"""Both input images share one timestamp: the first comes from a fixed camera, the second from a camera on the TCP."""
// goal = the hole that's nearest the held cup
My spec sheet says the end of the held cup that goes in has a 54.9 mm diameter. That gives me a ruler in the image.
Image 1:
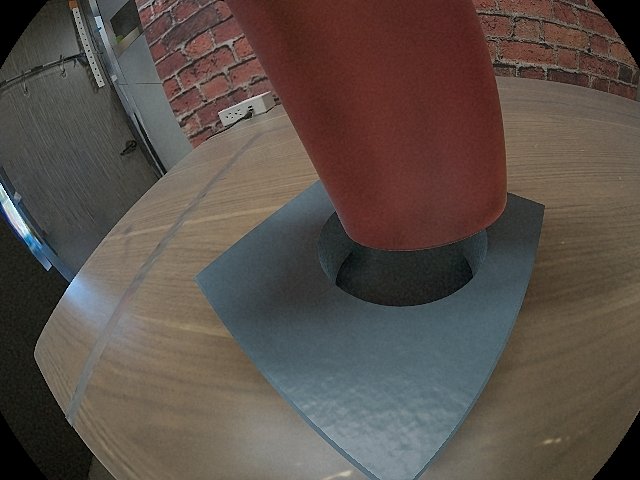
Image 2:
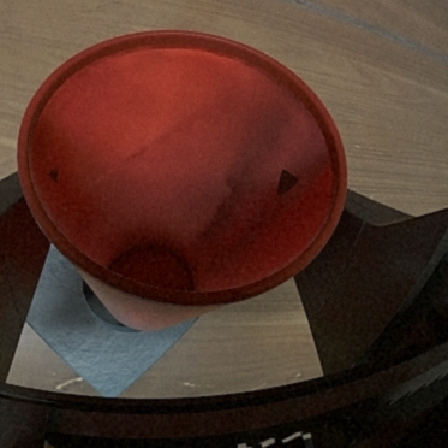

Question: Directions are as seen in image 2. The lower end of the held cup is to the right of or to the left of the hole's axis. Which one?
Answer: right

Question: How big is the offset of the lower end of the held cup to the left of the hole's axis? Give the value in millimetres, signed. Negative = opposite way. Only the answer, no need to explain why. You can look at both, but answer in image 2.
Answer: -7.6

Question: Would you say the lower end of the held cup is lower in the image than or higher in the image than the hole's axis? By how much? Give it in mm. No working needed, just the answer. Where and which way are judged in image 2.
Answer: lower, 0.9 mm

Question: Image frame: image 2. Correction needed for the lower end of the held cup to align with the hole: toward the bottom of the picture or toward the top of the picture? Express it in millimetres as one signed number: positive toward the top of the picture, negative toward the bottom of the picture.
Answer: 0.9

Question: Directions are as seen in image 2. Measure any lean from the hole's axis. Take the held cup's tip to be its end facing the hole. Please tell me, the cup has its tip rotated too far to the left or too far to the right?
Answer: Too far to the right.

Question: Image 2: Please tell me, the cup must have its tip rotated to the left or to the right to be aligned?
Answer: To the left.

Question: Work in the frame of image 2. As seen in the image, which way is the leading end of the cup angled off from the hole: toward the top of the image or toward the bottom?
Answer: bottom
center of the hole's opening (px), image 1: (401, 230)
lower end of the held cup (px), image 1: (423, 204)
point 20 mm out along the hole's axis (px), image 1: (396, 177)
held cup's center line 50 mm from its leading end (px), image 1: (370, 40)
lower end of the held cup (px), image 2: (148, 287)
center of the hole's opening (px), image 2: (132, 285)
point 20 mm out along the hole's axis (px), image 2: (138, 286)
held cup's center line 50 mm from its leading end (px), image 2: (156, 259)
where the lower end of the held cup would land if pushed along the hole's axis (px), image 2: (145, 286)
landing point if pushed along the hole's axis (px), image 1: (424, 227)

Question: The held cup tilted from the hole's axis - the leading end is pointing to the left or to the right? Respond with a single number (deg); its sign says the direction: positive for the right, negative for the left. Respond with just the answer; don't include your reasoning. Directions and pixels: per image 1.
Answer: 10

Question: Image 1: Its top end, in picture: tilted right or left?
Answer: left
